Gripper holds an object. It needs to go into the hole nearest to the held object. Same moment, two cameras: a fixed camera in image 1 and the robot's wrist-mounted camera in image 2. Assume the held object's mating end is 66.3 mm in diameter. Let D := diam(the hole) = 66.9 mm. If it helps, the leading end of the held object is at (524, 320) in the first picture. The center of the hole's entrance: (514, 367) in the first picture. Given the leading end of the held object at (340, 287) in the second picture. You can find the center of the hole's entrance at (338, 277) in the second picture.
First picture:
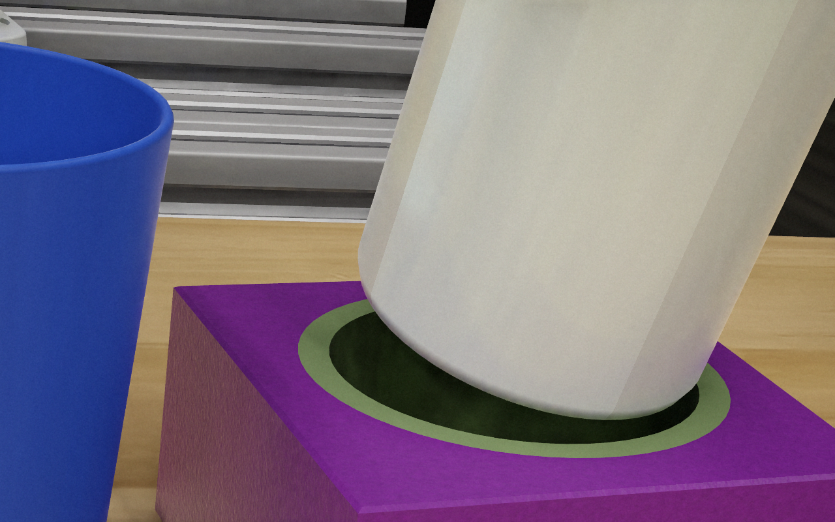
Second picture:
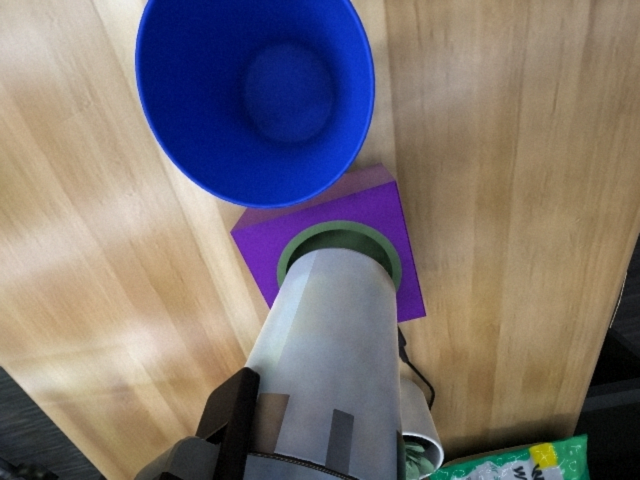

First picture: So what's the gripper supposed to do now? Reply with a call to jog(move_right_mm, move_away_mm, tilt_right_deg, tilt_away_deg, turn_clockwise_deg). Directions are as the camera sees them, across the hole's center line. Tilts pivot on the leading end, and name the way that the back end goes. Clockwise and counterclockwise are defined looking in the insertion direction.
jog(-0.8, -0.5, -12, 9, 0)
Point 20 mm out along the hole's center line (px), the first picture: (528, 262)
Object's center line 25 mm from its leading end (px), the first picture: (571, 201)
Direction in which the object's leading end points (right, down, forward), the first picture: [-0.30, 0.84, 0.46]
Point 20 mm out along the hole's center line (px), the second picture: (340, 297)
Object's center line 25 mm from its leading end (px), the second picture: (333, 320)
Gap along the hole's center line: 9 mm
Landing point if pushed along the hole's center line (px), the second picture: (339, 279)
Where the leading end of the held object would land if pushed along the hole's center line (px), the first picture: (518, 367)
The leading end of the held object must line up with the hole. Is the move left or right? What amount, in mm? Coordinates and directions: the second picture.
0 mm
